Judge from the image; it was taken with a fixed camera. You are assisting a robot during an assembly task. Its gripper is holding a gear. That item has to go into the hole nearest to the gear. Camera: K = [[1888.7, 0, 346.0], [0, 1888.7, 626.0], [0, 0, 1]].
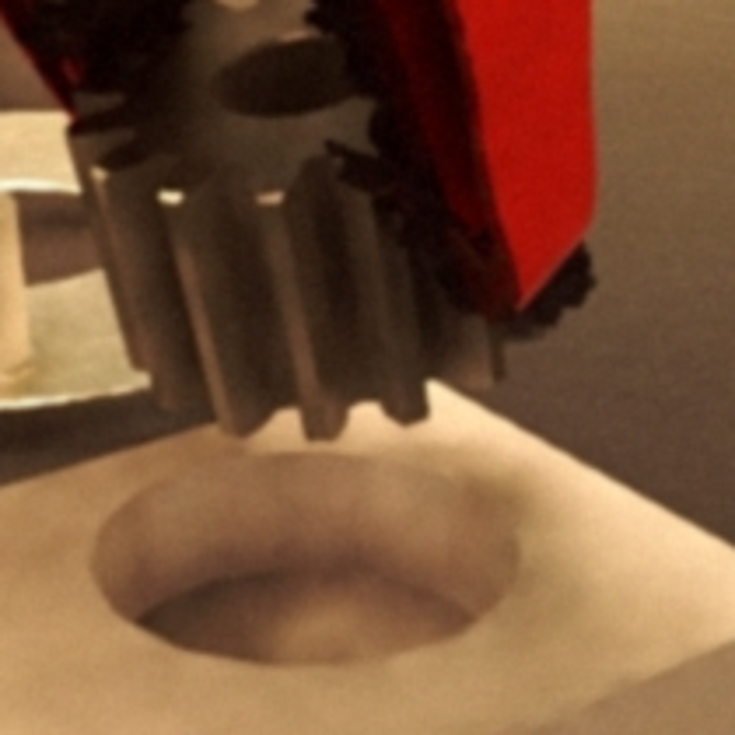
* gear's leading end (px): (343, 311)
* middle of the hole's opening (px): (305, 548)
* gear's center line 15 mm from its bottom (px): (316, 173)
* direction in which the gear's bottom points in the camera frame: [0.16, 0.73, 0.67]
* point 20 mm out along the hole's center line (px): (303, 367)
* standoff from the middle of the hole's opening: 23.9 mm
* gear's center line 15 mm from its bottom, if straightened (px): (343, 159)
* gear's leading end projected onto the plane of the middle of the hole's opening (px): (343, 526)
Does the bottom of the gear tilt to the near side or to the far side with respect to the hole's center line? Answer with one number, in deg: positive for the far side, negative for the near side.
10
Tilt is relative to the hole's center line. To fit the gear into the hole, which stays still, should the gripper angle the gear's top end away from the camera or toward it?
Angle the top end 10 degrees away from the camera.
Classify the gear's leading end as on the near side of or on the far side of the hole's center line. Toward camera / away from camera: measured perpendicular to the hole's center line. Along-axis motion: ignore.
far side
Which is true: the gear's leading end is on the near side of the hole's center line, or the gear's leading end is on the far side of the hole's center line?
far side
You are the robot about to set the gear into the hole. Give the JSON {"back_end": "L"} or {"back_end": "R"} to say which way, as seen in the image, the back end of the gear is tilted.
{"back_end": "L"}
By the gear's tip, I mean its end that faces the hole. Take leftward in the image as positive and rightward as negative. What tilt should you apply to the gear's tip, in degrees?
9°
